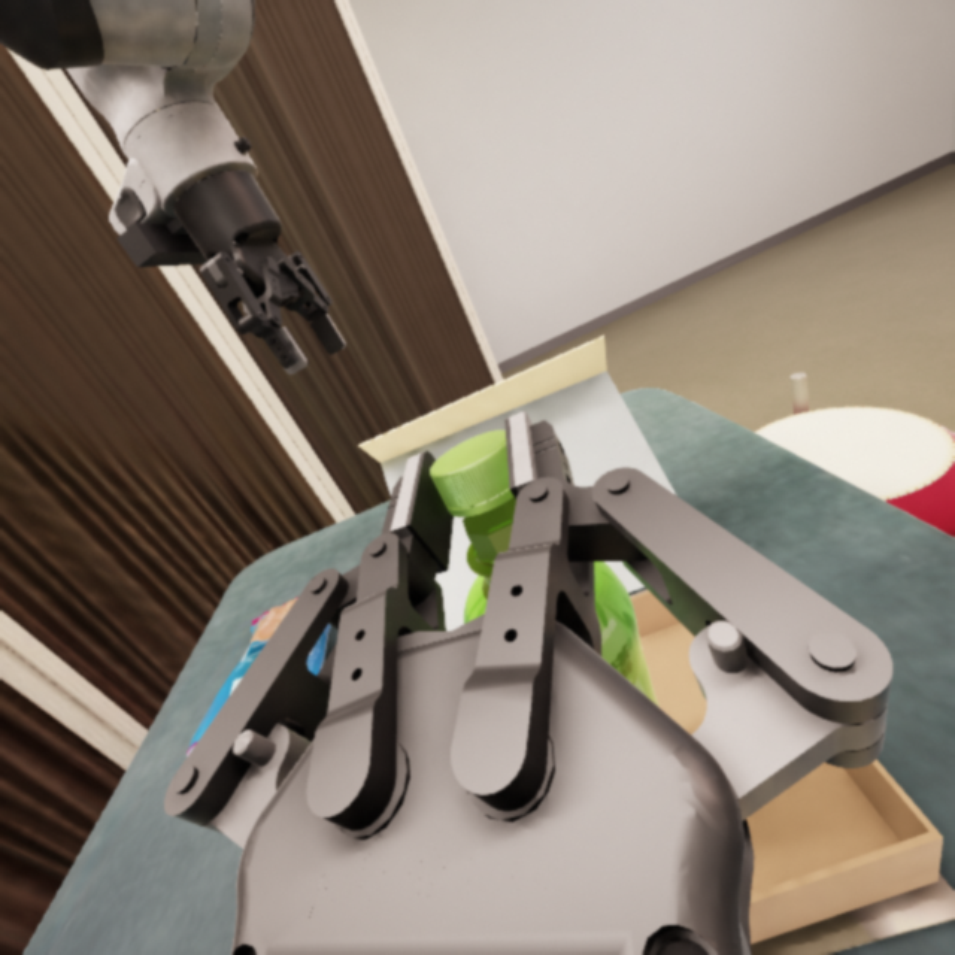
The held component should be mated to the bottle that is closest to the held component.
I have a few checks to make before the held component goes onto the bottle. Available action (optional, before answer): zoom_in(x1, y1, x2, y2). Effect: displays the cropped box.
zoom_in(440, 430, 590, 580)
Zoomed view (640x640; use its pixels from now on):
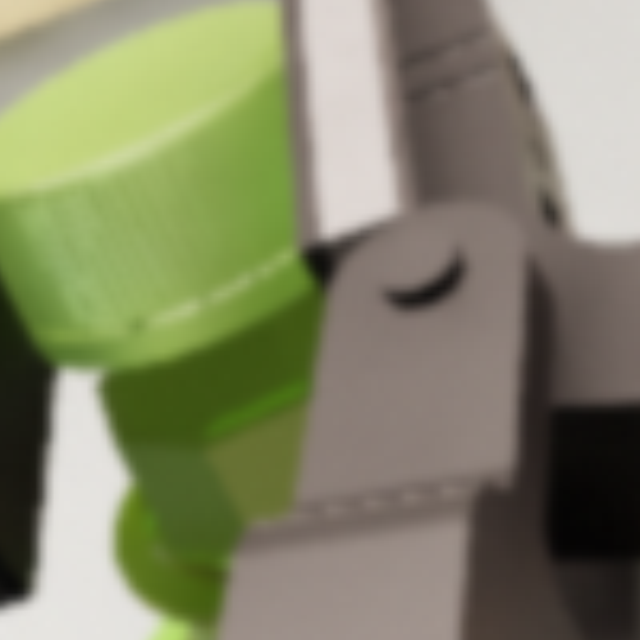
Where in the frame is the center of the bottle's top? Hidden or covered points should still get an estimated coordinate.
[230, 353]
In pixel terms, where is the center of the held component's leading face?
[210, 261]
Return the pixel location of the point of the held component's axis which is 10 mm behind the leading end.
[155, 153]
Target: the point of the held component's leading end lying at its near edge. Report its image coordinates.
[244, 329]
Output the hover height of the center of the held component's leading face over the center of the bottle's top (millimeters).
10.9
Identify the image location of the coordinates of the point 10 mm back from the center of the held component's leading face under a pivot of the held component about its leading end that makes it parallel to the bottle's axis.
[160, 158]
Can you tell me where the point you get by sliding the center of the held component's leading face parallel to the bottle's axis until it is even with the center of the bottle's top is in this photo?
[261, 366]
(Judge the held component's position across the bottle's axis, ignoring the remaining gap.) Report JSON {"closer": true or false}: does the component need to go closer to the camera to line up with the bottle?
{"closer": false}
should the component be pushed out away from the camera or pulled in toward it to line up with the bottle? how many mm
pushed out away from the camera, 4.1 mm
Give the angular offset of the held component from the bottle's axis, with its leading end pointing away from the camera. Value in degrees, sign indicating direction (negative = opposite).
-7.2
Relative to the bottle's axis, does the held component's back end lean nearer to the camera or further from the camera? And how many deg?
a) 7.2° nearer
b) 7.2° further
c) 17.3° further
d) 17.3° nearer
b
